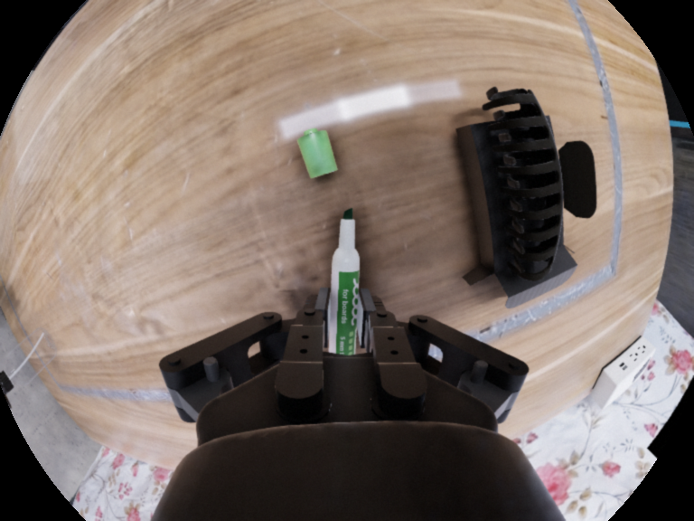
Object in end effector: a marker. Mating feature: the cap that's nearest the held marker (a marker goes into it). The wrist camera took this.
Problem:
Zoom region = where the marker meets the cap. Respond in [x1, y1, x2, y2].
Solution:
[280, 130, 420, 270]
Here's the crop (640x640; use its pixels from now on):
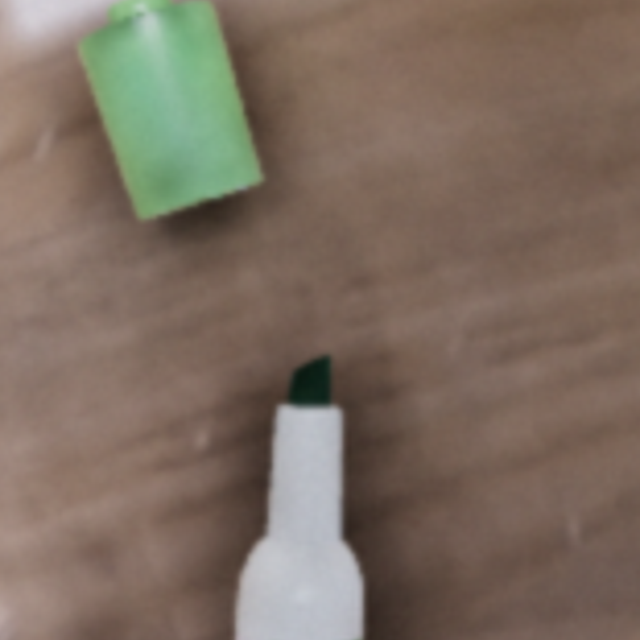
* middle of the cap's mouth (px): [201, 201]
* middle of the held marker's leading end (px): [318, 354]
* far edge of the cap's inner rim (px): [202, 201]
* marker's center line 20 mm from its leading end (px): [311, 514]
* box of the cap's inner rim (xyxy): [163, 189, 238, 213]
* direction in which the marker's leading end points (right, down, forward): [0.04, -0.97, -0.23]
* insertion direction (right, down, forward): [-0.29, -0.90, -0.33]
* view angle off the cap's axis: 89.4°
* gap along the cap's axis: 22 mm
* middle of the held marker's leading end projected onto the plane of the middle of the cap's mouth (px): [265, 181]

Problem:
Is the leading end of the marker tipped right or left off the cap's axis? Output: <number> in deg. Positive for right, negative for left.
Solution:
19.5

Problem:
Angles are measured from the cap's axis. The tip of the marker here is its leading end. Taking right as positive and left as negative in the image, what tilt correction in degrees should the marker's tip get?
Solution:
-19.5°
